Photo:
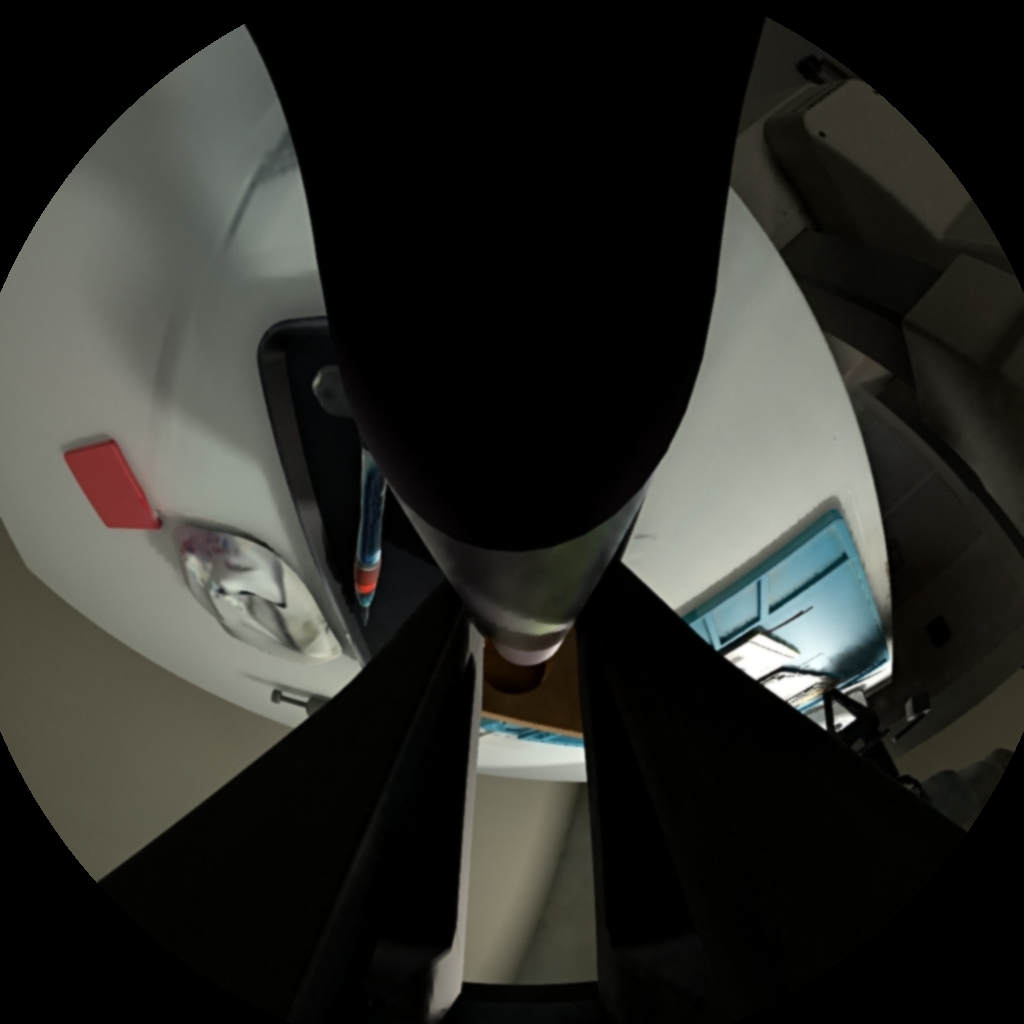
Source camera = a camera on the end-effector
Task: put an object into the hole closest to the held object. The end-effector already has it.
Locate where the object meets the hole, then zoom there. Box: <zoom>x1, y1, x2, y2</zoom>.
<zoom>360, 400, 700, 740</zoom>
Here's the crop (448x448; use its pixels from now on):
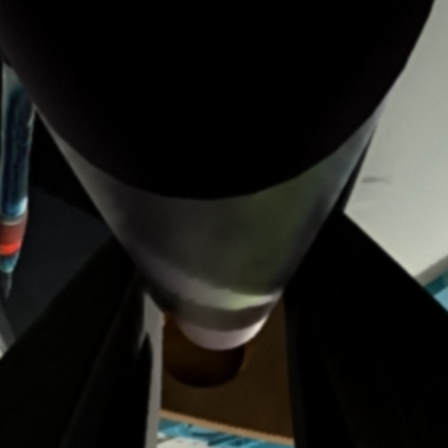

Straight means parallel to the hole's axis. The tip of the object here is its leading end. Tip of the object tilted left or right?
Right

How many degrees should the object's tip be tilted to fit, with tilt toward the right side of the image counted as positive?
-7.4°

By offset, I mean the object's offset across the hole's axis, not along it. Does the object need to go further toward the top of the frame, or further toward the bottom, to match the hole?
Further toward the bottom

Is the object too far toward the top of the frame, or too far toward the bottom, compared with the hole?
Too far toward the top

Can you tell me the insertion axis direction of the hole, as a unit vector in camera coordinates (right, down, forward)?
[-0.09, 0.56, 0.82]

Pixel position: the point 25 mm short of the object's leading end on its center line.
(219, 268)

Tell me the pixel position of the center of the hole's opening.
(203, 337)

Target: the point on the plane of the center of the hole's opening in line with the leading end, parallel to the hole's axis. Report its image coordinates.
(210, 322)

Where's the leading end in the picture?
(219, 301)

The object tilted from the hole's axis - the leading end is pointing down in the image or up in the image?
up

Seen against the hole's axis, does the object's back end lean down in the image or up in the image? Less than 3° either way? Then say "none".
down
